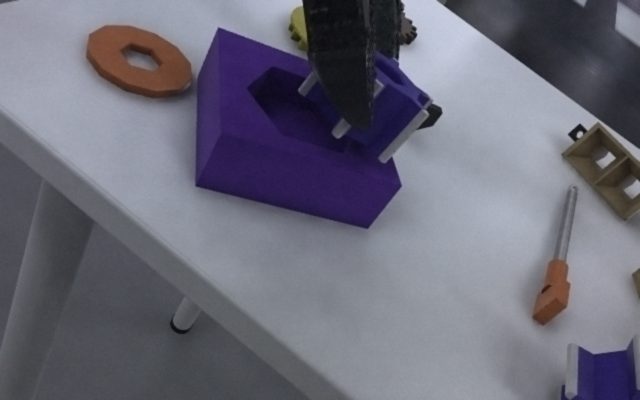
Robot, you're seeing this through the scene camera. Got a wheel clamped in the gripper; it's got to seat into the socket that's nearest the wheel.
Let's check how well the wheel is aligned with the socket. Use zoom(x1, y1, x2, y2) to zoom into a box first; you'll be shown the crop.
zoom(180, 0, 460, 280)
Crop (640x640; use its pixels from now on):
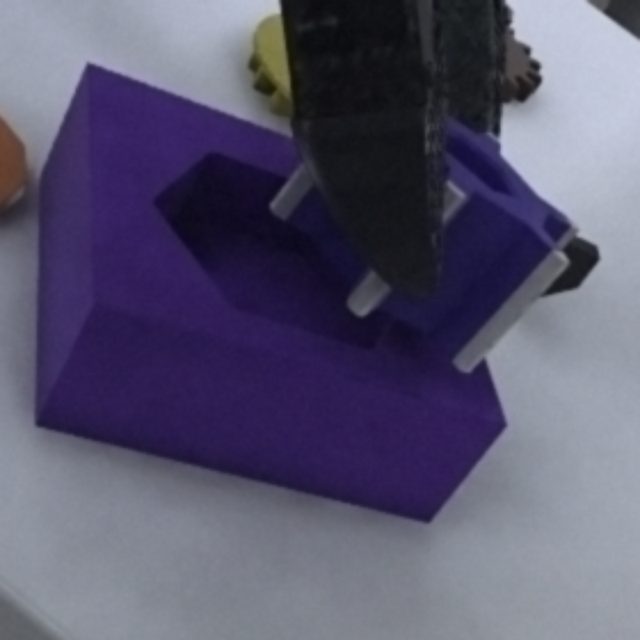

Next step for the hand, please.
Tilt the wheel's upper end 7.1 deg left and 9.6 deg towards the camera, pivoting on its bottom. Move the wheel 24.0 mm left and 2.0 mm away from the camera. Then guide it straight in.
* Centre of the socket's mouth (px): [289, 246]
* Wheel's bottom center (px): [383, 272]
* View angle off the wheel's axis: 71.2 deg
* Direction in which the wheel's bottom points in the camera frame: [-0.59, 0.67, 0.45]
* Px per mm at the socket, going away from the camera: 2.0
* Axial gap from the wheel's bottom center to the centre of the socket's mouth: 9.4 mm
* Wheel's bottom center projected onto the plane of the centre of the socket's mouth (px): [365, 299]
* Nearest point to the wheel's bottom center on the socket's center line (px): [305, 218]
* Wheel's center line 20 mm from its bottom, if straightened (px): [422, 211]
